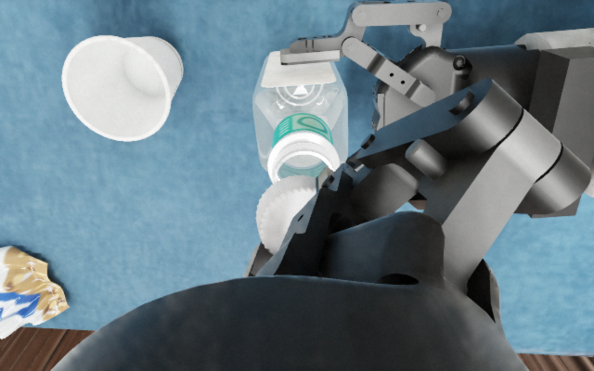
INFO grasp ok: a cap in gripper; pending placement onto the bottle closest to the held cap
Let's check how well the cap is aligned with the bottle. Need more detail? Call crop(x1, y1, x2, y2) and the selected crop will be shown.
crop(210, 120, 390, 300)
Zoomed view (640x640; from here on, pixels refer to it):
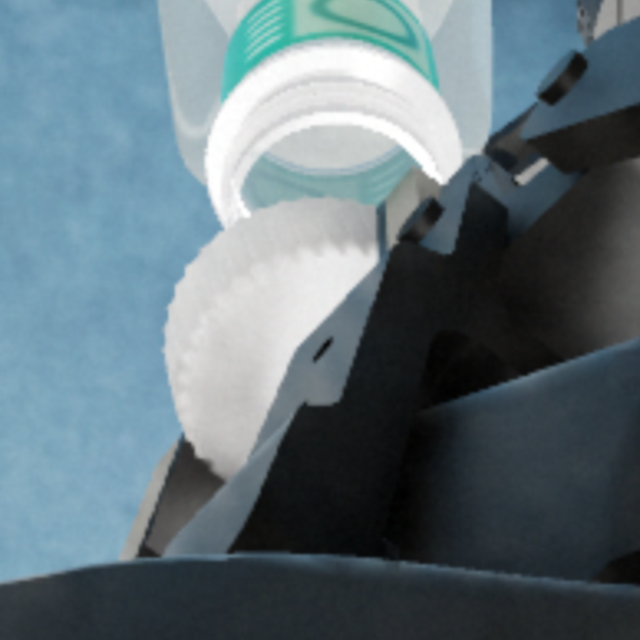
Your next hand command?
Swing the cap's tail end 11 degrees left and 3 degrees to the far side, pivoting on its leading end. Shift the cap 3.8 mm right and 4.8 mm to the near side. Then push it straight on.
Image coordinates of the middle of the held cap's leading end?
[309, 329]
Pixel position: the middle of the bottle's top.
[336, 213]
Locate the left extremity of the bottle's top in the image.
[225, 216]
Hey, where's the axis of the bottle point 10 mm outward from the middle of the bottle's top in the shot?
[337, 248]
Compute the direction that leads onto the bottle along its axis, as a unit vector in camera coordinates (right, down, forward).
[0.00, -0.47, 0.88]
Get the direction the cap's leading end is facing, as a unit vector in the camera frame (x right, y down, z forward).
[-0.19, -0.41, 0.89]
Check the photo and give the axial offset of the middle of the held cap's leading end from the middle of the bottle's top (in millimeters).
22.1 mm
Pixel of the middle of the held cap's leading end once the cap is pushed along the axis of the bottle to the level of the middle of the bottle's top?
[309, 245]
